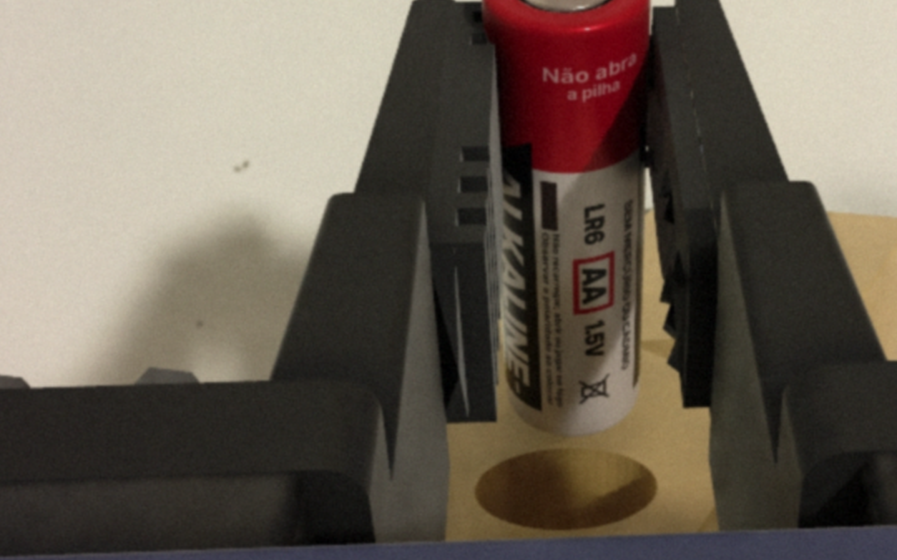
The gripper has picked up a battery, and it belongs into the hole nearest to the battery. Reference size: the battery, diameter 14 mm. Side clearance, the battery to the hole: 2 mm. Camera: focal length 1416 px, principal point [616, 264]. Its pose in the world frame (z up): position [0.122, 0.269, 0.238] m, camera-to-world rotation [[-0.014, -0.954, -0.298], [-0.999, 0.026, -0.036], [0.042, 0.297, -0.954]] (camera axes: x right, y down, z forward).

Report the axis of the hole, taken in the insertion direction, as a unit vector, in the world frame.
[-1.00, 0.00, 0.00]

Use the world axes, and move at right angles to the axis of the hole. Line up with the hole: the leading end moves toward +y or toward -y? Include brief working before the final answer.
Move to the right ≈ -0.9 mm, along [0.00, -1.00, 0.00]
Move away from the viewer ≈ -11.6 mm, along [0.00, 0.00, -1.00]
y: -0.9 × -1.0 + -11.6 × 0.0 = 0.9 mm
Answer: +y

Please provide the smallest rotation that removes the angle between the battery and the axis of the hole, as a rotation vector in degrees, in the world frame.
[0, 24, 0]

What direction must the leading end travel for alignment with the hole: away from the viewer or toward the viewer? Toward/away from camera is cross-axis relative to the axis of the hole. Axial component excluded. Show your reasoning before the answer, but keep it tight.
Leading end at [573, 390], hole at [566, 486]
Gap along the axis ≈ 5.3 mm
Pushed straight in, it lands at [574, 437]
Its miss has a component of 48.9 px away from the viewer
Scale that way ≈ 4.2 px/mm
Offset = 48.9 / 4.2 = 11.6 mm
Answer: Toward

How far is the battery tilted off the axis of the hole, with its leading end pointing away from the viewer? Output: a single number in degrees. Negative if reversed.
24

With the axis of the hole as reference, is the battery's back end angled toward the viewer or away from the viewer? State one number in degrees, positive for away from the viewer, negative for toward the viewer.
-24

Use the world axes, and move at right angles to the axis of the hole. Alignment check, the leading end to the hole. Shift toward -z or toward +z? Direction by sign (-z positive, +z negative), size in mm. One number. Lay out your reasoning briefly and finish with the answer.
Move to the right ≈ -0.9 mm, along [0.00, -1.00, 0.00]
Move away from the viewer ≈ -11.6 mm, along [0.00, 0.00, -1.00]
z: -0.9 × 0.0 + -11.6 × -1.0 = 11.6 mm
Answer: -11.6

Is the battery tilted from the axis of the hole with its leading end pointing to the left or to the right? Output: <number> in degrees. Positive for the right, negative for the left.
0

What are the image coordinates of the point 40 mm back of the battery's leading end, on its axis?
[567, 73]

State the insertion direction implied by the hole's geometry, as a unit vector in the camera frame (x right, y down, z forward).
[0.01, 0.95, 0.30]

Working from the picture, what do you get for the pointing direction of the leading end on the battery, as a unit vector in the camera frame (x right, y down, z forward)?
[-0.01, 0.75, 0.67]
